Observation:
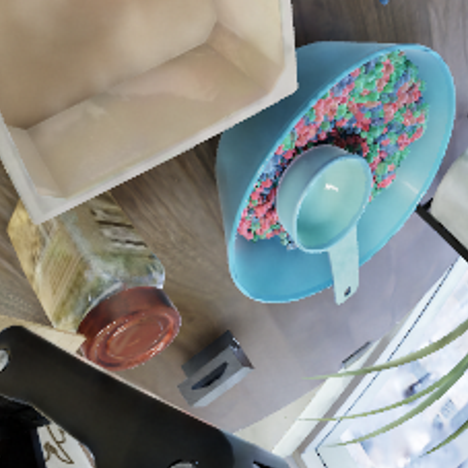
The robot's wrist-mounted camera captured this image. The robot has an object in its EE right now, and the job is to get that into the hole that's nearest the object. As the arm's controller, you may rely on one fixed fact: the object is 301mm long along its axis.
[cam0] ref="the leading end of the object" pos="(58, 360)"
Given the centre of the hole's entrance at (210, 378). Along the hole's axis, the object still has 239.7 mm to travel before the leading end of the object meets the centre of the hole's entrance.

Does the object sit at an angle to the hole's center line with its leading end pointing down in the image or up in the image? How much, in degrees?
Hard to tell from this view: probably between 29° up and 18° down. A closer look or another angle would help.

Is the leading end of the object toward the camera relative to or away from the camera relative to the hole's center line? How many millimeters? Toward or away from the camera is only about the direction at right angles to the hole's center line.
toward, 1.9 mm

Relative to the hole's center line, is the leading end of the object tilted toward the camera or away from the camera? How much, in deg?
Unclear from this view: probably between 33° toward and 14° away. A closer look or another angle would help.
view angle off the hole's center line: 15°
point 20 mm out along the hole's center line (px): (203, 377)
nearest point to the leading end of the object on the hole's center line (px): (54, 359)
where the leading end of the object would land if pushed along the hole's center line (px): (213, 378)
